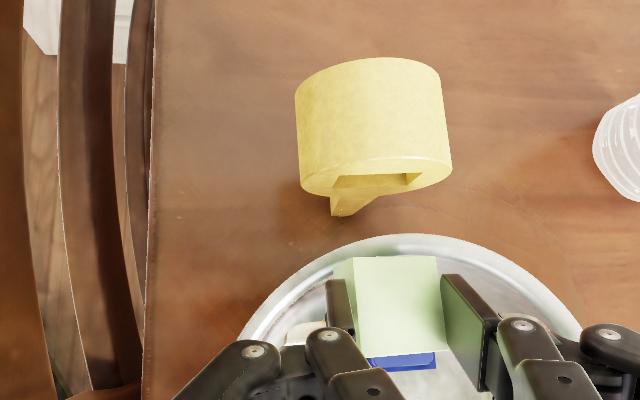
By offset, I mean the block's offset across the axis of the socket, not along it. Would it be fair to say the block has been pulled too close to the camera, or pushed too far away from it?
pulled
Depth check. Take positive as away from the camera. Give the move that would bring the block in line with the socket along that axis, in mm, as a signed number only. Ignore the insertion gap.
+13
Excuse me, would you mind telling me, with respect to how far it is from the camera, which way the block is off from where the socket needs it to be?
Too near the camera
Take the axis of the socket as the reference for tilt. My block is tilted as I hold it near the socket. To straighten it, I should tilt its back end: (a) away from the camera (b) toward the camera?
a
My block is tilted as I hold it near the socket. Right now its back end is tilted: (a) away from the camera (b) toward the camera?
b
